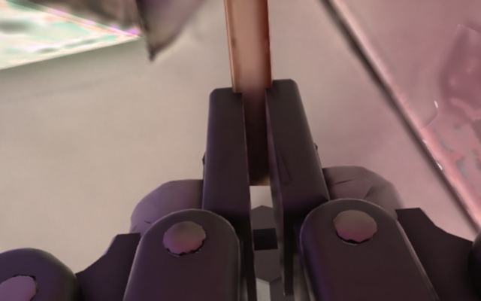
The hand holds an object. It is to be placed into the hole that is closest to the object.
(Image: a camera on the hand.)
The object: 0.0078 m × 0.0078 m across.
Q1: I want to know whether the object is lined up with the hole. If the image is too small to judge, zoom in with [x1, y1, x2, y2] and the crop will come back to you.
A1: [180, 11, 470, 301]
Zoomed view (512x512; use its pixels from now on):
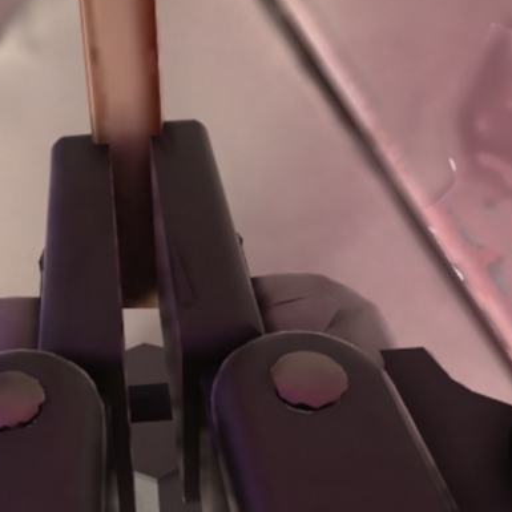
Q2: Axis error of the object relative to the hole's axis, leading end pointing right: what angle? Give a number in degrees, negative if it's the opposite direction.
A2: 0.0
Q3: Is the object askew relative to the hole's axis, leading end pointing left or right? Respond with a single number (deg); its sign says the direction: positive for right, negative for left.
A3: 0.0
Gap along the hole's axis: 22.2 mm
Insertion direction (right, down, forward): [0.08, 0.89, 0.45]
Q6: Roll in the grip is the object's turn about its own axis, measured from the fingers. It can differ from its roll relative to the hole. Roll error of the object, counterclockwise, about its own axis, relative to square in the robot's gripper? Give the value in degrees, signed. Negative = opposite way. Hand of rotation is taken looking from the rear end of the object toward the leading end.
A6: -7.3
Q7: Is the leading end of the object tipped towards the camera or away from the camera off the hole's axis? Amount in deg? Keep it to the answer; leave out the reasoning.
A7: Away, 0.7 degrees
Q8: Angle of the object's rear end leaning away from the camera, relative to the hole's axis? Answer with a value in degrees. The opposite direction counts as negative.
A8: -0.7
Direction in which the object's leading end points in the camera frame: [0.08, 0.88, 0.47]
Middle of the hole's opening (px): (149, 402)
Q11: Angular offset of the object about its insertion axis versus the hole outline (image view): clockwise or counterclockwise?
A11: clockwise
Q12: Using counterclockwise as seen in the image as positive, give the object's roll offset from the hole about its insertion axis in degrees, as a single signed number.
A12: -7.0
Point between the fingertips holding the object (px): (131, 201)
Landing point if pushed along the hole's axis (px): (150, 429)
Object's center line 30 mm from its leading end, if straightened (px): (124, 59)
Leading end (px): (141, 294)
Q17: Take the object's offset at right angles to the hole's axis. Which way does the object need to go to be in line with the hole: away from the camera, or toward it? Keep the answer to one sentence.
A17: It needs to go away from the camera.
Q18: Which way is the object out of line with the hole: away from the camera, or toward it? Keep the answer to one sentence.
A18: It is out of line toward the camera.
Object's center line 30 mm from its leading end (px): (124, 59)
